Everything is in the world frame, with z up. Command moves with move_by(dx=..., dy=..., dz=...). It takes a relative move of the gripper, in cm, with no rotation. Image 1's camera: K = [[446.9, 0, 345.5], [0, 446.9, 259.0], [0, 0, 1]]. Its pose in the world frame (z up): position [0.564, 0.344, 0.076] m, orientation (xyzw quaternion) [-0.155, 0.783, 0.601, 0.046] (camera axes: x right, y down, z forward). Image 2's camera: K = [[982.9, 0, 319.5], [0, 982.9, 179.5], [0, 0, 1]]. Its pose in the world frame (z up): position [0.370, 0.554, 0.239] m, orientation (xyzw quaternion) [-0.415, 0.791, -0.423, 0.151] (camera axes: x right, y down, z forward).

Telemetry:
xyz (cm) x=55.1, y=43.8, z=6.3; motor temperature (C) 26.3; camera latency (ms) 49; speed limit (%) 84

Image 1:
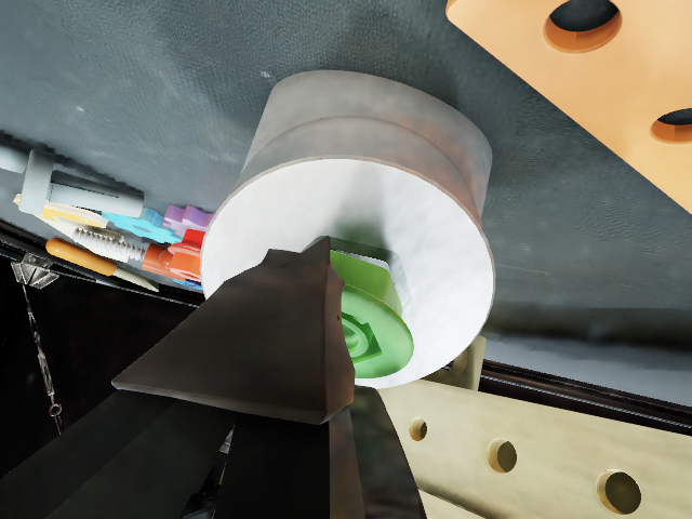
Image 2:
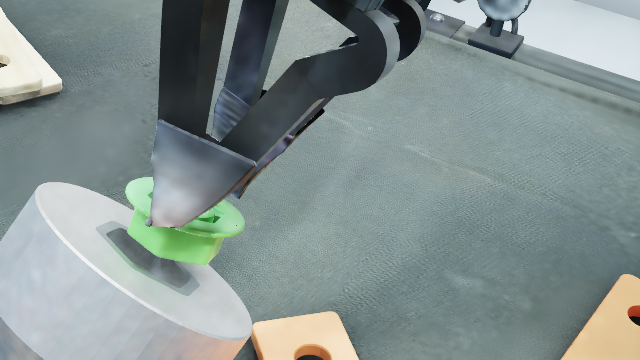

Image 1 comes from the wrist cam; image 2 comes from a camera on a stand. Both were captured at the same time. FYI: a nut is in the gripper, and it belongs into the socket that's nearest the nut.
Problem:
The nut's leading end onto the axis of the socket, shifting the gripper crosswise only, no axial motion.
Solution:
move_by(dx=-0.1, dy=0.5, dz=0.4)
